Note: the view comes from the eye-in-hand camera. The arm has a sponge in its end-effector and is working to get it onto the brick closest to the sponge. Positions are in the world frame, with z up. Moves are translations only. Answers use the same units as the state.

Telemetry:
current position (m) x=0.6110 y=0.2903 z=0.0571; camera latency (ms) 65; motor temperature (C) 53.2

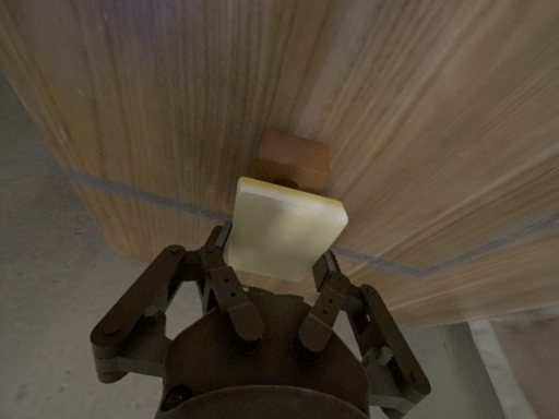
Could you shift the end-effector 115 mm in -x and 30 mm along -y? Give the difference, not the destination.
x=-0.1150 y=-0.0300 z=0.0000
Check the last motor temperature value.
53.2 C
